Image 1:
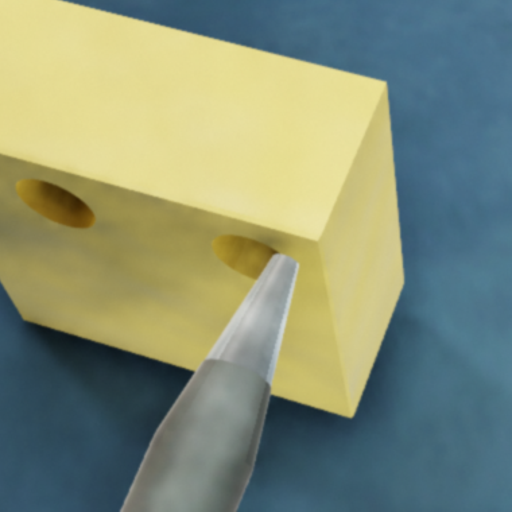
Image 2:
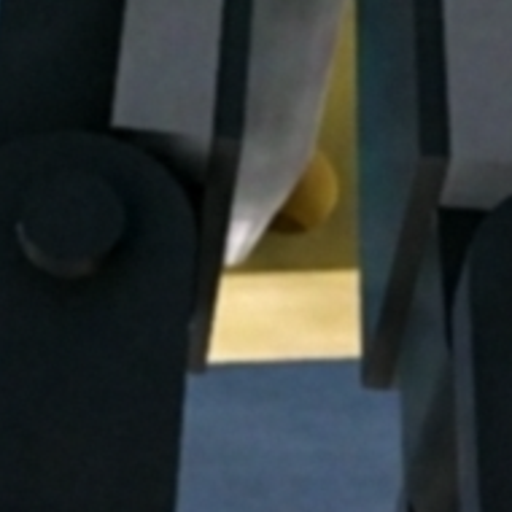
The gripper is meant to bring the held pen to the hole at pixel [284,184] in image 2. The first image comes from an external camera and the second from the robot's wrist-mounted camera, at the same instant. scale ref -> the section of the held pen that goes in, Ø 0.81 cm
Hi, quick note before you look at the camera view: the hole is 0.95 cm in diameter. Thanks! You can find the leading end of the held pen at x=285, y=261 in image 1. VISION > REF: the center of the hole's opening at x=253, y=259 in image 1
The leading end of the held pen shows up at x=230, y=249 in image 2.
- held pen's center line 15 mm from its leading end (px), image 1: x=228, y=395
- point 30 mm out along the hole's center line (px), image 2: x=325, y=24
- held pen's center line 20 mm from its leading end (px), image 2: x=251, y=142
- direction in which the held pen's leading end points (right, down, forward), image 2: [-0.07, 0.59, 0.80]
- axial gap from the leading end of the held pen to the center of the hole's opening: 2.5 mm
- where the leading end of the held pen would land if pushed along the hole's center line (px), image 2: x=227, y=261
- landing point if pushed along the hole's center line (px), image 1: x=294, y=240

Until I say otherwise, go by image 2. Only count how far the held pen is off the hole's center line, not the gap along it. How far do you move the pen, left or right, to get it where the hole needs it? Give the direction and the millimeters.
3.3 mm right

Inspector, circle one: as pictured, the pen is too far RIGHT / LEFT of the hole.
Left

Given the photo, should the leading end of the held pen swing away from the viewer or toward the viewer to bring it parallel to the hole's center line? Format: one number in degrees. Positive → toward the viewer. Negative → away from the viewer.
-1.8

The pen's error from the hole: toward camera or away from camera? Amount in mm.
Toward camera, 8.4 mm.

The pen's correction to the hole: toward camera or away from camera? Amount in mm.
Away from camera, 8.4 mm.
